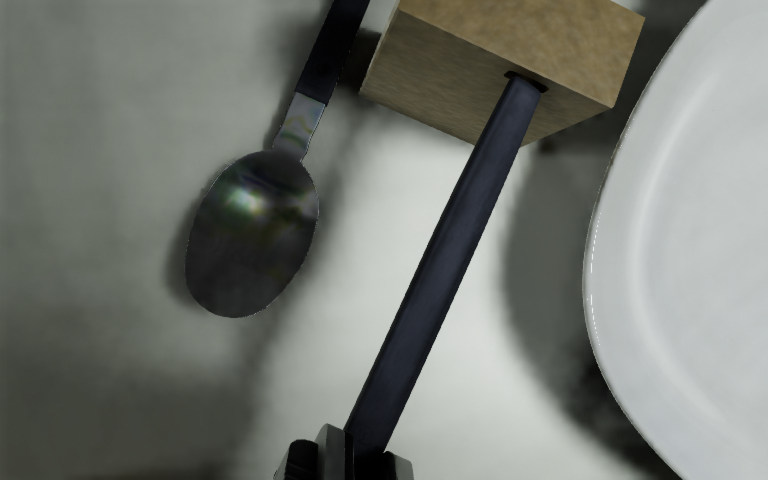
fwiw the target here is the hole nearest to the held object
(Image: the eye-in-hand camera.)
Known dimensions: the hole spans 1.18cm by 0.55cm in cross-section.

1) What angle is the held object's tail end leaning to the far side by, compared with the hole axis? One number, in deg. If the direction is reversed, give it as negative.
0
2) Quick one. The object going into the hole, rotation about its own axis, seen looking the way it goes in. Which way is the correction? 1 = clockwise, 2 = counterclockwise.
2
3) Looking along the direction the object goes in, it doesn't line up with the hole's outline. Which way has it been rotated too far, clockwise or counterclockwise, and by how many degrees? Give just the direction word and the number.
clockwise 10
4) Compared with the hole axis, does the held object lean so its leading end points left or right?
Right
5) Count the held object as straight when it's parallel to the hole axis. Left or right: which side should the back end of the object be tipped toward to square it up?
Right
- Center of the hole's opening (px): [526, 81]
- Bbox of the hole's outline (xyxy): [504, 70, 548, 93]
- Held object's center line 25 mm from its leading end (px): [487, 170]
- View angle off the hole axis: 66 degrees
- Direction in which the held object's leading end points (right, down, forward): [0.42, -0.90, 0.06]
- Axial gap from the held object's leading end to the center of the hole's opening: 0.6 mm
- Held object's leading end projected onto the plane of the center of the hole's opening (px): [528, 81]
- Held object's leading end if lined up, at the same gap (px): [526, 83]
